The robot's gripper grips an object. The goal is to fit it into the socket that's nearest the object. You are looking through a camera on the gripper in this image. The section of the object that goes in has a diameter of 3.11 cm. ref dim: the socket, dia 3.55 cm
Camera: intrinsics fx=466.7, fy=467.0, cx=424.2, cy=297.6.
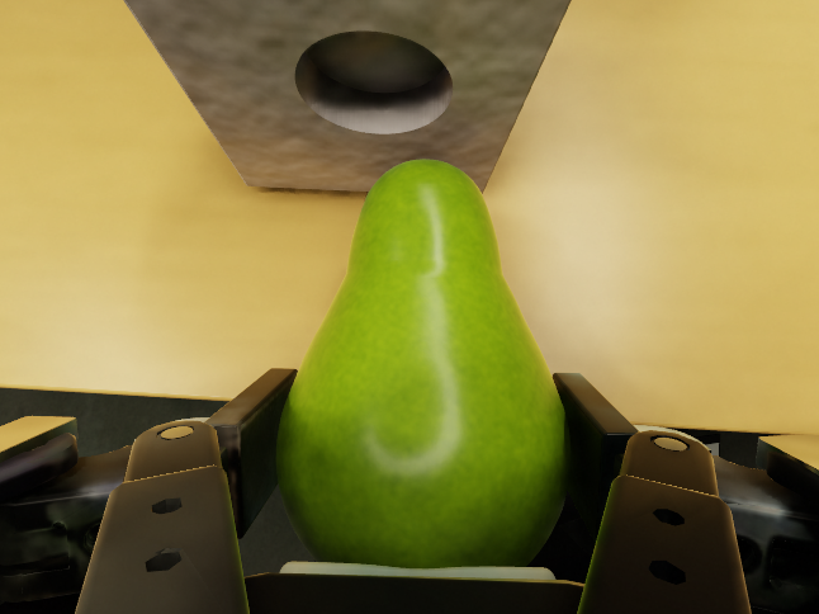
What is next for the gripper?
Swing the object's back end 10.4° to the near side, pivoting on its leading end. Shift the object 1.24 cm left and 0.94 cm to the near side. Then guide it straight in.
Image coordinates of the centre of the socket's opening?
(374, 90)
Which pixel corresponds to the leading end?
(425, 164)
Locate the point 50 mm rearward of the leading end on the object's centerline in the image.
(424, 370)
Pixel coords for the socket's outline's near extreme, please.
(371, 30)
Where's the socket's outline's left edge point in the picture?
(295, 86)
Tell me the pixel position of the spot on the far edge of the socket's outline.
(377, 133)
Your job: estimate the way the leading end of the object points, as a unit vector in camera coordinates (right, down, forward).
[0.00, -1.00, 0.03]
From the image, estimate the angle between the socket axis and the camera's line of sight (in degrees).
54.1°
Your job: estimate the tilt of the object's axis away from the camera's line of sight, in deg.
72.2°
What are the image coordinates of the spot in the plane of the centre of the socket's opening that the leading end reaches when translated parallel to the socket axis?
(426, 117)
